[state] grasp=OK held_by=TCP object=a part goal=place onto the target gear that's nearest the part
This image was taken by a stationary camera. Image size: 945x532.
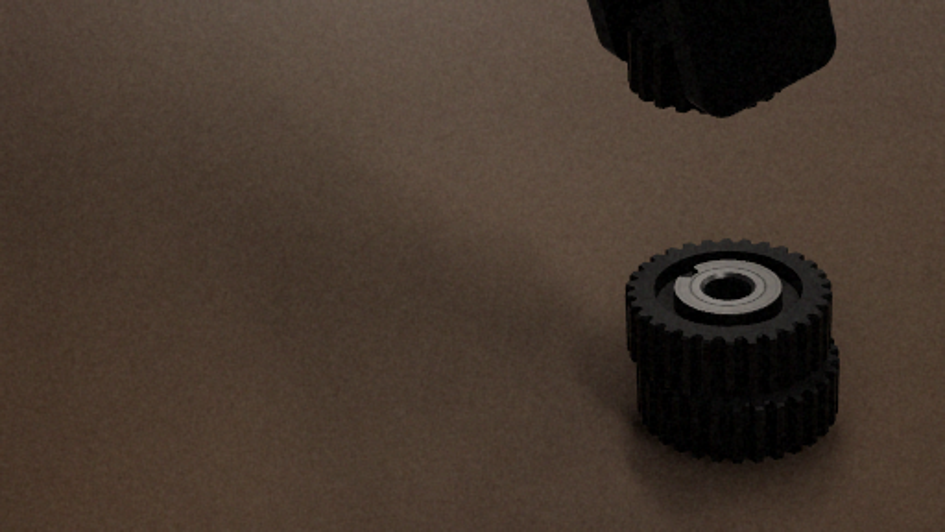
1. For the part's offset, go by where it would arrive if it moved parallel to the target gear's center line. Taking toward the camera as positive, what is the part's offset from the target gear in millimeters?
10.7 mm
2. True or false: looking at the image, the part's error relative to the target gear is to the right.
False
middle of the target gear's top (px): (727, 286)
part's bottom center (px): (706, 81)
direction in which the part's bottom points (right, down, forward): [0.07, 0.87, 0.50]
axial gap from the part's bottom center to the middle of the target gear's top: 40.3 mm
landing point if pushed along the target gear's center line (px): (709, 322)
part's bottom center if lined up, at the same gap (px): (726, 51)
